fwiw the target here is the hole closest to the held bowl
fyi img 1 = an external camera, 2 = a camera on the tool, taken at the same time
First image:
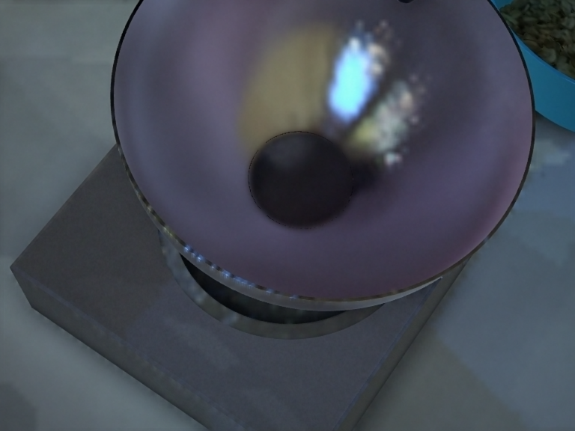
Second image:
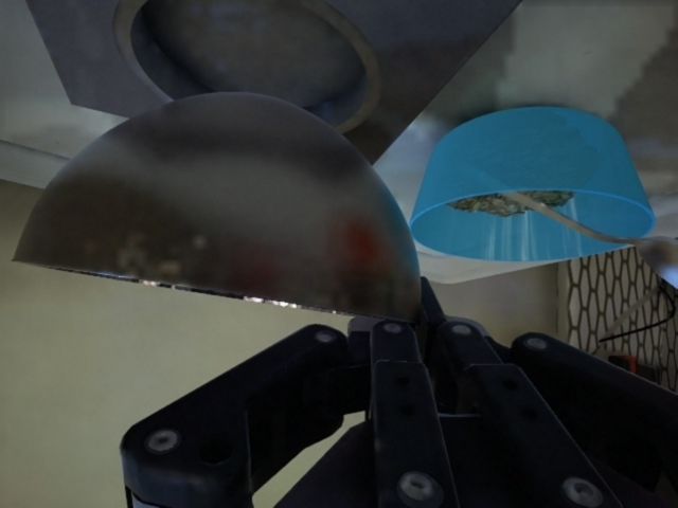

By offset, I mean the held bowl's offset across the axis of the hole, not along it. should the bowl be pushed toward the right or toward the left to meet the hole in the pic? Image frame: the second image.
toward the left

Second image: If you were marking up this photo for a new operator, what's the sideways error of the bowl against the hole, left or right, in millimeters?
Right, 7 mm

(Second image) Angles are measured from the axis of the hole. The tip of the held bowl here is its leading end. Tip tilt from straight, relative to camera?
8.1° toward the camera.

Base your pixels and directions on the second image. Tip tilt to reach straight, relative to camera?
8.1° away from the camera.
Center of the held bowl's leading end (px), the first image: (301, 179)
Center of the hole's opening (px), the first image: (290, 213)
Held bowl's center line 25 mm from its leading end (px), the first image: (310, 149)
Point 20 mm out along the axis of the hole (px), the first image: (289, 187)
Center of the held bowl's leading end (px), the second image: (267, 117)
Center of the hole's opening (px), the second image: (253, 76)
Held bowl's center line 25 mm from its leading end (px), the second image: (253, 186)
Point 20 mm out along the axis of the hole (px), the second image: (243, 127)
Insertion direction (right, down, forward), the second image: [0.11, -0.96, 0.27]
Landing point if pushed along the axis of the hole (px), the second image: (273, 82)
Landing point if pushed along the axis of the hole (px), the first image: (301, 198)
